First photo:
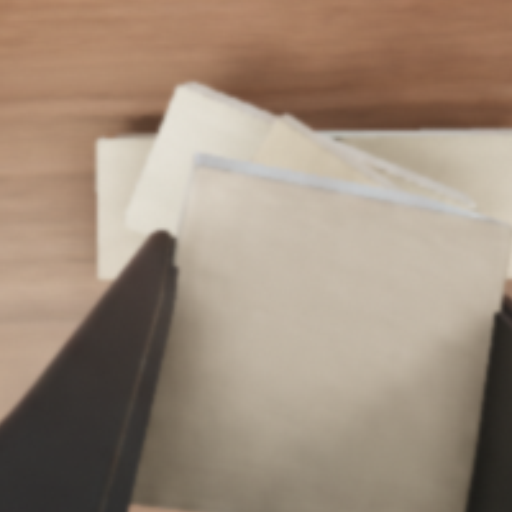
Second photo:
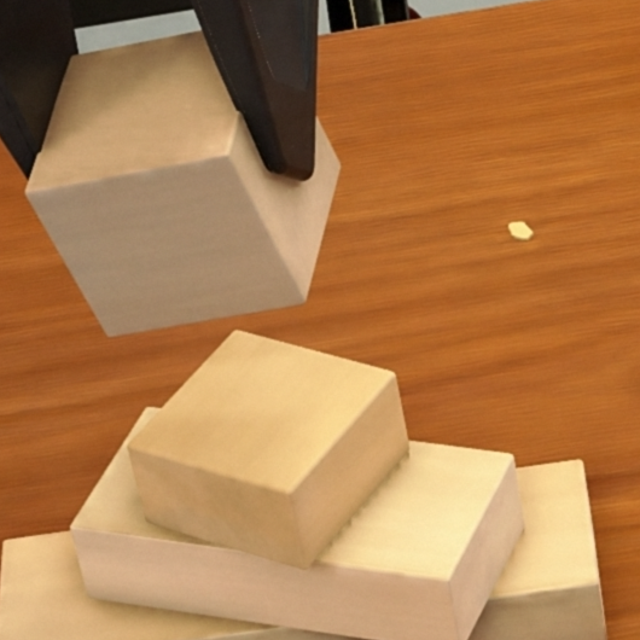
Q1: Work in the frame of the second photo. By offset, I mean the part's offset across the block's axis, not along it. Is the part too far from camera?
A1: No
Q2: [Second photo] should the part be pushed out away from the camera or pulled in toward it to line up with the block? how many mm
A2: pushed out away from the camera, 0.6 mm
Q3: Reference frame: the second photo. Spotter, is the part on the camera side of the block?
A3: Yes
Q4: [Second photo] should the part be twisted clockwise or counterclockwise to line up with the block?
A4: clockwise
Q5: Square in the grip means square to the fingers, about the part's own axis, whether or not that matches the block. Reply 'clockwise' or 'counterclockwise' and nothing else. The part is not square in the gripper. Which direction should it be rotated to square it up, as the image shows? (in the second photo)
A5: counterclockwise
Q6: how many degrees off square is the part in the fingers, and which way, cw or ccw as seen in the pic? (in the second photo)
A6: 2° cw
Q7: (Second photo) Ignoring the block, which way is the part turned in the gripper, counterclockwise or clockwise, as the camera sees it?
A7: It's turned clockwise in the gripper.
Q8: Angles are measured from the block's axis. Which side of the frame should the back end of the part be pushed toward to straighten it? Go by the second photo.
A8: Right
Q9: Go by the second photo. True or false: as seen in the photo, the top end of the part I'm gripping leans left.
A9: True
